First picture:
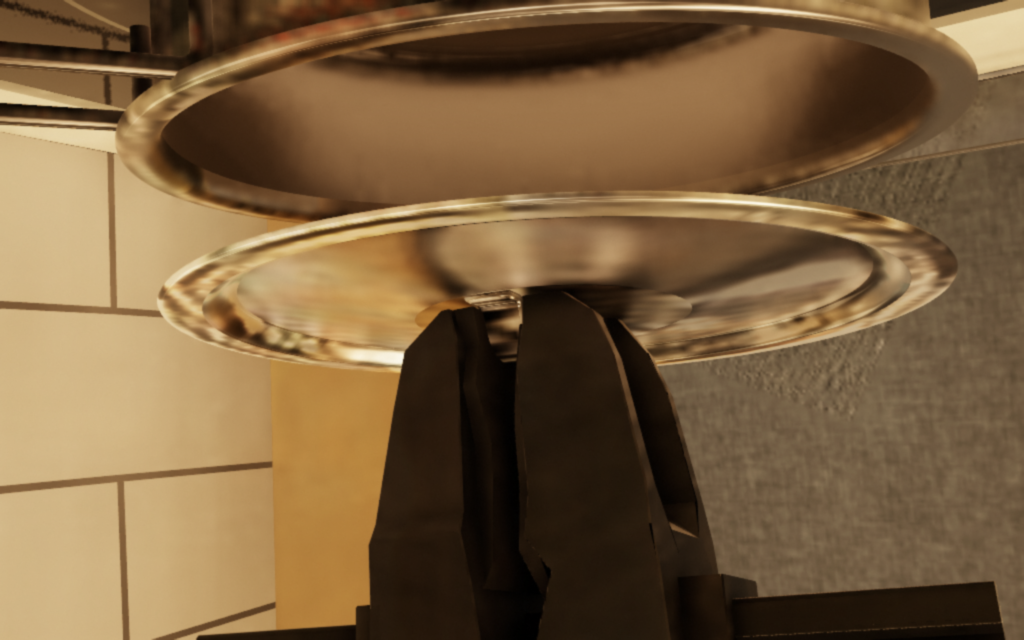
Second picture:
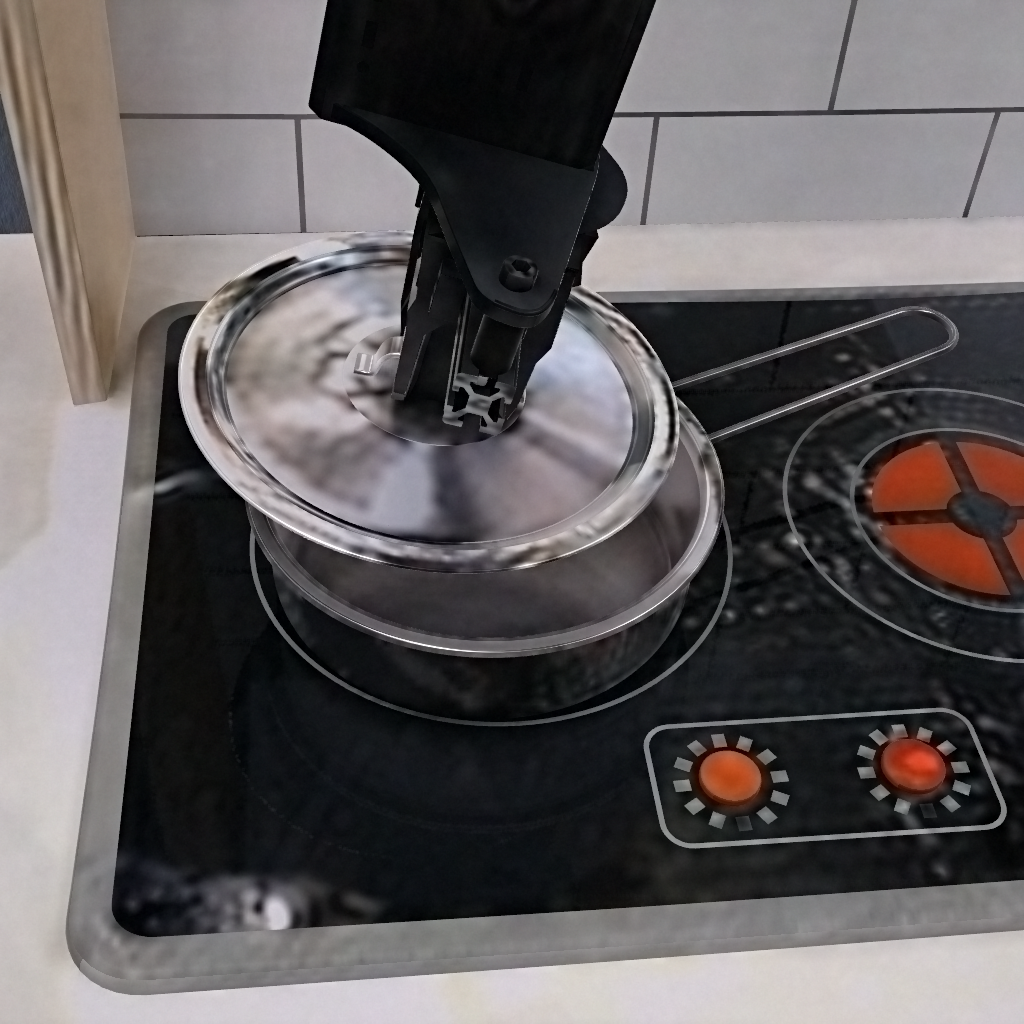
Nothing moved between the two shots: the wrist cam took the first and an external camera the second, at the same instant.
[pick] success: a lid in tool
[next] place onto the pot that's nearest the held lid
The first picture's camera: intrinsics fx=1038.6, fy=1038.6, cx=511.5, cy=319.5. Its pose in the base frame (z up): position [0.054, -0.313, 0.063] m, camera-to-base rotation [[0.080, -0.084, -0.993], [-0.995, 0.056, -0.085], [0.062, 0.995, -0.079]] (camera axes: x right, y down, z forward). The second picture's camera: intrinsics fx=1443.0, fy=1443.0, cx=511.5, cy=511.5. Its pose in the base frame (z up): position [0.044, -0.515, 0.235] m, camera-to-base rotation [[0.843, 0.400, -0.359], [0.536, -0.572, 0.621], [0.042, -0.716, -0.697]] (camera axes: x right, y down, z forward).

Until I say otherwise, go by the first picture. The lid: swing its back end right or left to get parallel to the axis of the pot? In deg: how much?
Right, 1 deg
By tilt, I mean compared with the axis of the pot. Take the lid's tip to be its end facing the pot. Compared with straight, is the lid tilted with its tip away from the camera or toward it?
It's tilted with its tip away from the camera.
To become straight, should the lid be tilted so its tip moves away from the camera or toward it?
It should be tilted so its tip moves toward the camera.
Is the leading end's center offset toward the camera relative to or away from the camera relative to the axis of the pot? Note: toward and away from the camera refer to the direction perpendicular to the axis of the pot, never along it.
Away
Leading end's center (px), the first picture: (552, 294)
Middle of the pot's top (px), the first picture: (542, 160)
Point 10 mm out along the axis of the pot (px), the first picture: (548, 241)
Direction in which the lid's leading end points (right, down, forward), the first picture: [-0.03, -0.98, 0.20]
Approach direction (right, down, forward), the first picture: [-0.06, -0.99, 0.08]
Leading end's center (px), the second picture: (432, 393)
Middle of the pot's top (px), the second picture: (485, 468)
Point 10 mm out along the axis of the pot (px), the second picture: (487, 432)
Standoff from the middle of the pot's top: 15.3 mm
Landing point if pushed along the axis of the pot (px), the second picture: (432, 450)
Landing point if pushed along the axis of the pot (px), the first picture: (545, 181)
